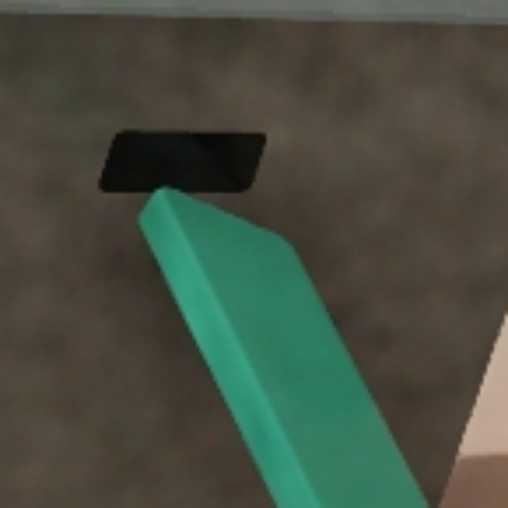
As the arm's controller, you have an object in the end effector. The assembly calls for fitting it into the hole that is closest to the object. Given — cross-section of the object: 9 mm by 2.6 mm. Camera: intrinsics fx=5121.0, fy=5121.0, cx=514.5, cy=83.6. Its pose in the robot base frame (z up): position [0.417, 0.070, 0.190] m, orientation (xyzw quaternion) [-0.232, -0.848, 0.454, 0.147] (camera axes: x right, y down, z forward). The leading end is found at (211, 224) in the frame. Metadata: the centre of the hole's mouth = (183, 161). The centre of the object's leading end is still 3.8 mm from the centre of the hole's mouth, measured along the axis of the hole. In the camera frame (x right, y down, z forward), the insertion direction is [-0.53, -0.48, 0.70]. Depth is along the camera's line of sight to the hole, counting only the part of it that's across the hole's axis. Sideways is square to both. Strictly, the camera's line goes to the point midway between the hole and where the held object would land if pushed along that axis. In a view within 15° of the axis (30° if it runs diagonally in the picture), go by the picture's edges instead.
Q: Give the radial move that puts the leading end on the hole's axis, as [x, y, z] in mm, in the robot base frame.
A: [-0.4, 0.0, 1.8]

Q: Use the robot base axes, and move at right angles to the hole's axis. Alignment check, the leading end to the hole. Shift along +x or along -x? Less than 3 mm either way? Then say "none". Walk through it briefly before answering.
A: Move right ≈ 1.3 mm, along [-0.81, 0.00, 0.58]
Move farther from the camera ≈ -1.3 mm, along [-0.58, 0.00, -0.81]
x: 1.3 × -0.81 + -1.3 × -0.58 = -0.3 mm
=> none

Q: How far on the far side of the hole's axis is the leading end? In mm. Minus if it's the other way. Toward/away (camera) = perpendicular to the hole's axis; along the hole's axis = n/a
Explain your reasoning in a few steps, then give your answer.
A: Leading end at (211, 224), hole at (183, 161)
Gap along the axis ≈ 3.8 mm
Pushed straight in, it lands at (177, 190)
Its miss has a component of 16.5 px farther from the camera
Scale that way ≈ 13.06 px/mm
Offset = 16.5 / 13.06 = 1.3 mm
=> 1.3

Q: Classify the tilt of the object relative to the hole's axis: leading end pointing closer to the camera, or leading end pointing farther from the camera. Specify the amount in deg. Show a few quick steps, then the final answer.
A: Leading end at (211, 224)
10 mm back along its center line: (259, 320)
If it were straight, that would be at (301, 317)
The difference has a component of 23.3 px closer to the camera
At about 13.09 px/mm, that's 23.3 / 13.09 = 1.8 mm
Its back end leans asin(1.8 / 10) = 10° that way, so its leading end points farther from the camera
=> 10 degrees farther

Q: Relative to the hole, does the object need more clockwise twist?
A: No.

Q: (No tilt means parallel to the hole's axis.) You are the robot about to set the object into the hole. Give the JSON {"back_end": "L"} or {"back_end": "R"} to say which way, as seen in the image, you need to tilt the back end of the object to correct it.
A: {"back_end": "R"}

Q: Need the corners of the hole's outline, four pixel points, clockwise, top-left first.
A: (114, 130), (269, 132), (250, 192), (95, 192)

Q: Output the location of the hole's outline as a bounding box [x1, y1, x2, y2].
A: [95, 130, 269, 192]

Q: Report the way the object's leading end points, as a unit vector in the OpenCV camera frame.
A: [-0.31, -0.49, 0.82]
